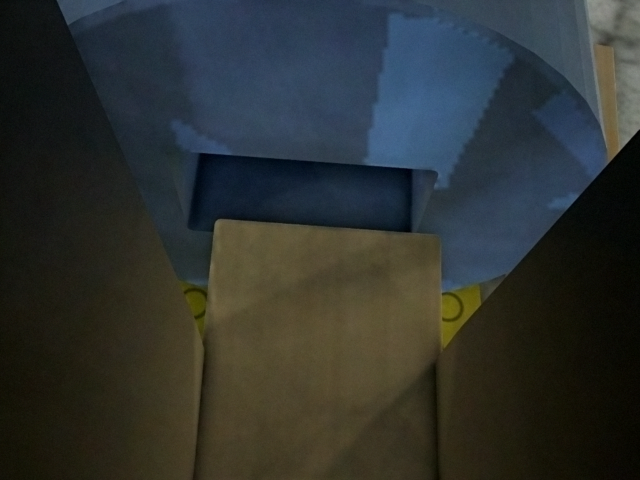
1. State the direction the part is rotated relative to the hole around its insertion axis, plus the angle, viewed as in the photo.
clockwise, 3°

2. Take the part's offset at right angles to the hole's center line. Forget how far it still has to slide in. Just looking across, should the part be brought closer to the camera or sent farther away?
farther away

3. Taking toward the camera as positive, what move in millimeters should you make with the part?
-1 mm

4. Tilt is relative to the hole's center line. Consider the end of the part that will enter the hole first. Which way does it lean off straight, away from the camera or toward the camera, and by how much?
Toward the camera, 5°

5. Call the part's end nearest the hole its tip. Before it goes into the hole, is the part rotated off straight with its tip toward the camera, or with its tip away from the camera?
It's rotated with its tip toward the camera.

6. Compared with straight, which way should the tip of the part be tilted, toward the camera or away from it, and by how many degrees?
Away from the camera, 5°

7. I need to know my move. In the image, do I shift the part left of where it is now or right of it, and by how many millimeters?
Left of it, 3 mm

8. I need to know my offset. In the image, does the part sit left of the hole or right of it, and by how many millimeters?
Right of it, 3 mm
